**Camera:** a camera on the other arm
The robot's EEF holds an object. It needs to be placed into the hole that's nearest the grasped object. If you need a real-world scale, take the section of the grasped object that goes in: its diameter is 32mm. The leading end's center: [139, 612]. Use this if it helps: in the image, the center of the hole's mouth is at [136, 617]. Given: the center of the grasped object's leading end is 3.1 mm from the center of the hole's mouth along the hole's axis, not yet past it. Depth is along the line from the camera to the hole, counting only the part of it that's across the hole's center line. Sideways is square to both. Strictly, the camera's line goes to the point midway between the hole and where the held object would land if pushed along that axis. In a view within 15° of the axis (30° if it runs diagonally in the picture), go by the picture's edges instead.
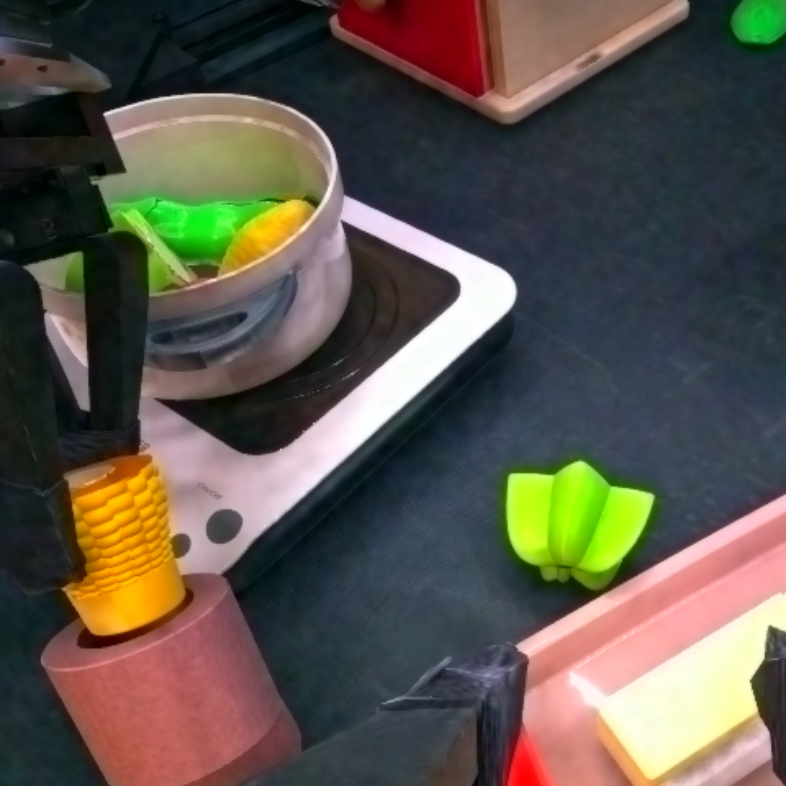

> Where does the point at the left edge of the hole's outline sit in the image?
[75, 643]
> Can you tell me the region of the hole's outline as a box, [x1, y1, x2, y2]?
[77, 587, 194, 648]
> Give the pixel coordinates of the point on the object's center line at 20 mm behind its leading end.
[108, 547]
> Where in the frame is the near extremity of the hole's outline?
[145, 634]
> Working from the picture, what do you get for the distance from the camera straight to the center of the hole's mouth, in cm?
30.2 cm
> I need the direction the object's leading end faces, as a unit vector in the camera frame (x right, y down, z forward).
[0.24, 0.90, 0.38]
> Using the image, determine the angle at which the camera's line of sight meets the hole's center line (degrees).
72
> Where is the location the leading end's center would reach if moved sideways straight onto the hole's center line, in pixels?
[131, 607]
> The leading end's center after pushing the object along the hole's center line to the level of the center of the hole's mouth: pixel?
[143, 621]
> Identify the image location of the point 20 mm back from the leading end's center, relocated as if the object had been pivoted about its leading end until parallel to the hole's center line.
[107, 547]
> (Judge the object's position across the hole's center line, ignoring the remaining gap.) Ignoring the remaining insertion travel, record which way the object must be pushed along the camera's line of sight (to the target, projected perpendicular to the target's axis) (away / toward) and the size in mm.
Away, 6.4 mm
